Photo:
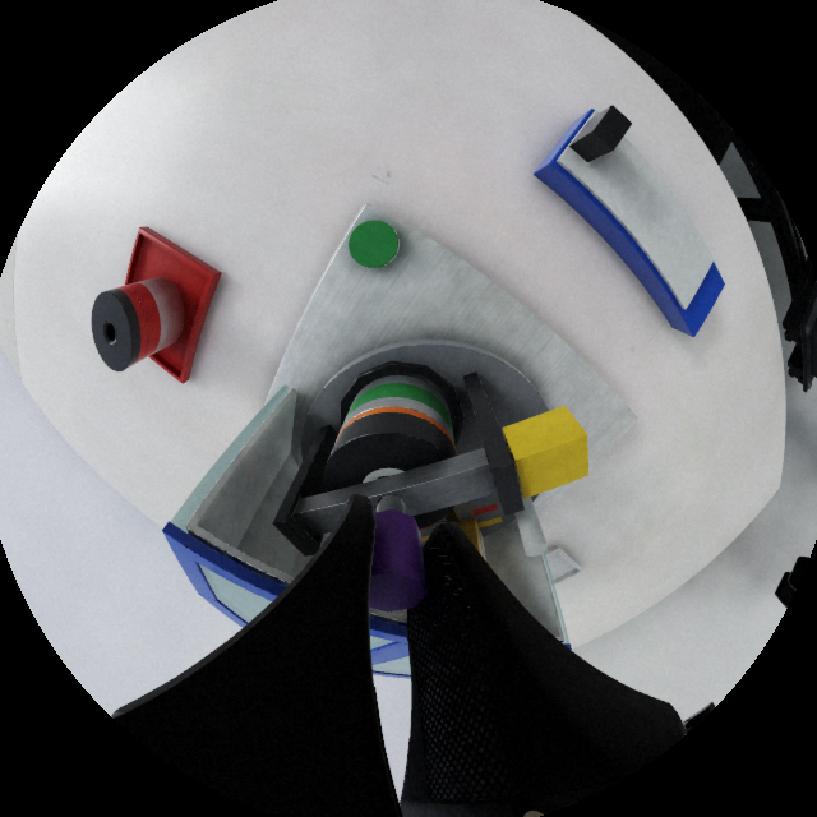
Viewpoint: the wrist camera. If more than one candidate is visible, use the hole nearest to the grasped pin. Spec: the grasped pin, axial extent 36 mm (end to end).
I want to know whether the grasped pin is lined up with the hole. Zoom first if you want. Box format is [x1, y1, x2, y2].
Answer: [340, 420, 500, 580]
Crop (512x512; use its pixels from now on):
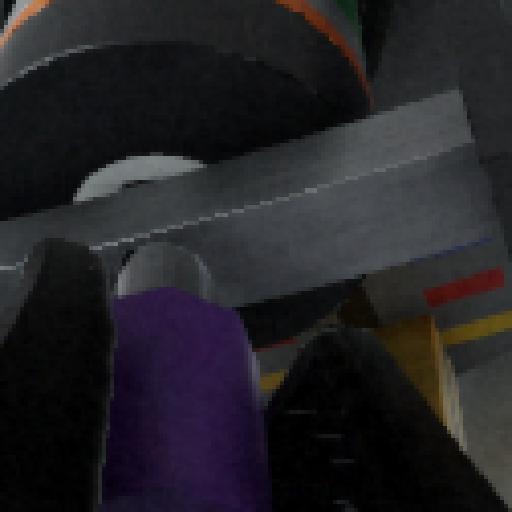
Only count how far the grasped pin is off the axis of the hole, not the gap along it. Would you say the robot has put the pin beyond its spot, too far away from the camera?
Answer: No
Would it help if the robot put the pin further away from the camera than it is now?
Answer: Yes
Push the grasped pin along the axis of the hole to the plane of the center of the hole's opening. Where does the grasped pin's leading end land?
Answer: [165, 236]
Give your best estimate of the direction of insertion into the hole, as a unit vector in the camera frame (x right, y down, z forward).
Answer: [0.05, -0.48, 0.88]
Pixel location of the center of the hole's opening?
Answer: [160, 282]
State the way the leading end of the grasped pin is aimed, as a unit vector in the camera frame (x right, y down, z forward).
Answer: [-0.04, -0.33, 0.94]
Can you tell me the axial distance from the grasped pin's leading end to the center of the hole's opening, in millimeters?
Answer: 4 mm
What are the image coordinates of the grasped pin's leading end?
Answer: [162, 262]
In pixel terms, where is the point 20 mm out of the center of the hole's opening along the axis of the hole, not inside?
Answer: [140, 434]
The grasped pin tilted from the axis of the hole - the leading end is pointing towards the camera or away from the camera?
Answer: Away
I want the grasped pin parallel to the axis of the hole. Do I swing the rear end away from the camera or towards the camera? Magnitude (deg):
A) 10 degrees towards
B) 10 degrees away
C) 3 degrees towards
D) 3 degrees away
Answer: B
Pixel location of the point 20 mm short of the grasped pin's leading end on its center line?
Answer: [160, 405]
